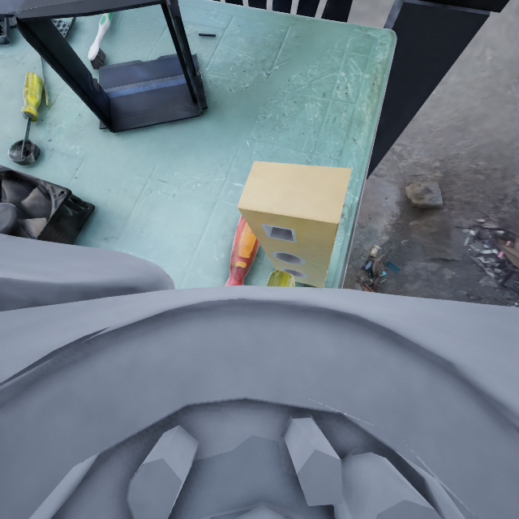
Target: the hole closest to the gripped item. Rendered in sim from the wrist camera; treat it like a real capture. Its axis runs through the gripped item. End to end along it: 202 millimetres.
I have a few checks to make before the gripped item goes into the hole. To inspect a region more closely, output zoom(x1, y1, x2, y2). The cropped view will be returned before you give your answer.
zoom(240, 220, 340, 320)
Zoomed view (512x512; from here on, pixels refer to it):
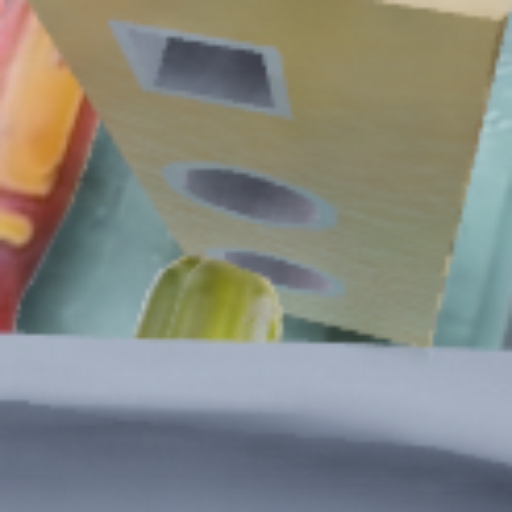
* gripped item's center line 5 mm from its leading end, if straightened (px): [216, 307]
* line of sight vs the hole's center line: 74°
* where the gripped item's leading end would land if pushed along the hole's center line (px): [253, 178]
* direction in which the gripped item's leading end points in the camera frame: [0.31, -0.91, 0.28]
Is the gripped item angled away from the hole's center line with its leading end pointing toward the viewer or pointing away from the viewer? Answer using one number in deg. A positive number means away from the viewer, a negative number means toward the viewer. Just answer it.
+3
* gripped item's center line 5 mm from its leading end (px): [215, 307]
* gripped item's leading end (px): [225, 273]
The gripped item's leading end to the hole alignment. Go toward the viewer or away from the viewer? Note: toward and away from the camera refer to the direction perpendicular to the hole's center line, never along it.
away
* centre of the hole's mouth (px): [248, 196]
